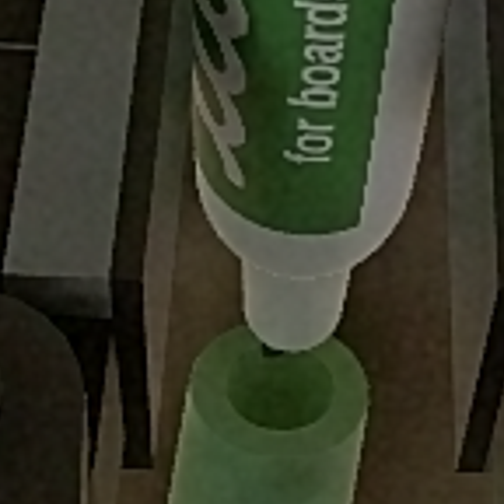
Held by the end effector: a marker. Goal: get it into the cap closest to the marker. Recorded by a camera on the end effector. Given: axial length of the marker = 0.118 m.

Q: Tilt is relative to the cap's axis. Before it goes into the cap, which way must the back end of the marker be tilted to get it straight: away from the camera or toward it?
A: The back end must be tilted 16° away from the camera.
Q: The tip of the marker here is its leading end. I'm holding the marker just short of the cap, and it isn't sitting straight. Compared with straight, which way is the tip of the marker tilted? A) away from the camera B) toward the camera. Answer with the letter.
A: A
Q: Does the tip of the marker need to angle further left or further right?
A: Further left
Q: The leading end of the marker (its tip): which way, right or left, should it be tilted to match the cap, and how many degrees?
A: Left, 2°
